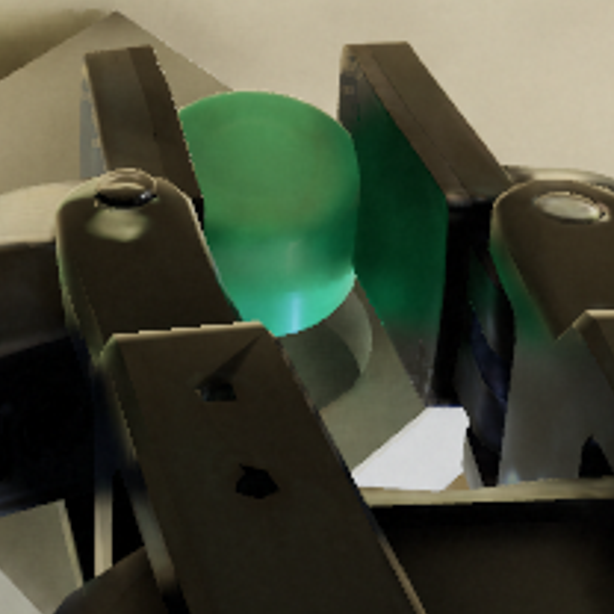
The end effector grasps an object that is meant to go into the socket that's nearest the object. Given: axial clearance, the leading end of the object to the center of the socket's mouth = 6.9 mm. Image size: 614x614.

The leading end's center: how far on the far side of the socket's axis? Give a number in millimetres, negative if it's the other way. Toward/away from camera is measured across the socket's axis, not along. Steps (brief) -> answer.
Leading end at (246, 256), socket at (258, 329)
Gap along the axis ≈ 6.9 mm
Pushed straight in, it lands at (243, 297)
Its miss has a component of 30.3 px further from the camera
Scale that way ≈ 7.04 px/mm
Offset = 30.3 / 7.04 = 4.3 mm
So: +4.3
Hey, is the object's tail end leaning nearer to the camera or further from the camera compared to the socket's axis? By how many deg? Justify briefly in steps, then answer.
If it were straight, the object would be seen about 41° from end-on
It's seen about 42° from end-on
Its tail end leans 42 - 41 = 1° further from the camera, so its leading end points nearer to the camera
So: 1° further
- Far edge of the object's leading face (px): (252, 180)
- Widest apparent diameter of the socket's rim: 223 px
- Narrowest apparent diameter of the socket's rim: 172 px
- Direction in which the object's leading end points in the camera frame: [0.07, 0.73, 0.68]
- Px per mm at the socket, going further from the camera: 7.2
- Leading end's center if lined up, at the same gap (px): (262, 288)
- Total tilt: 1°
